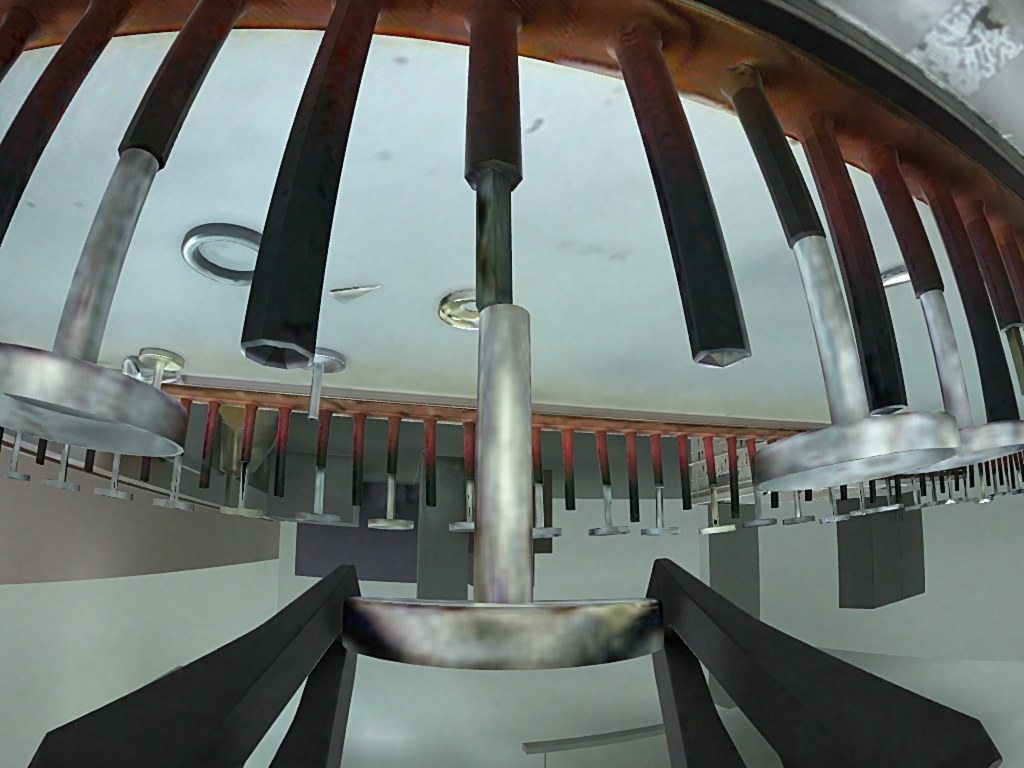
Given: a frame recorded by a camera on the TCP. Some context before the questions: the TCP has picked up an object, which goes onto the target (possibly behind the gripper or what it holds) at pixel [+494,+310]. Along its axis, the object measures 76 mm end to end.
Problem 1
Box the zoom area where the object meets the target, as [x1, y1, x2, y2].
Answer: [420, 250, 600, 430]
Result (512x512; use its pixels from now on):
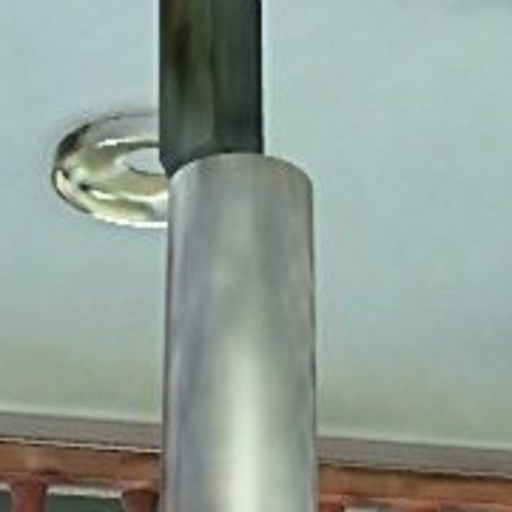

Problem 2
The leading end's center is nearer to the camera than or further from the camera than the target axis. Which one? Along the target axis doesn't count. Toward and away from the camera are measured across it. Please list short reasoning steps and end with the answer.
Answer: Leading end at (240, 189), target at (210, 172)
Gap along the axis ≈ 0.9 mm
Pushed straight on, it lands at (240, 180)
Its miss has a component of 8.0 px further from the camera
Scale that way ≈ 4.99 px/mm
Offset = 8.0 / 4.99 = 1.6 mm
Answer: Further

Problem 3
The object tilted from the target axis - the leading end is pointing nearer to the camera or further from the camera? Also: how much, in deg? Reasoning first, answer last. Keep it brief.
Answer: If it were straight, the object would be seen about 65° from end-on
It's seen about 60° from end-on
Its back end leans 65 - 60 = 5° nearer to the camera, so its leading end points further from the camera
Answer: Further, 5°

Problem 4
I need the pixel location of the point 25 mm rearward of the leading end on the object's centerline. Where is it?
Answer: (238, 466)

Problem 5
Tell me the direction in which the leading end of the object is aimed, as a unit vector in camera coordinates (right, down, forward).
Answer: [0.00, -0.92, 0.38]

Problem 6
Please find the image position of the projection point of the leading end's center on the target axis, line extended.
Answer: (210, 181)
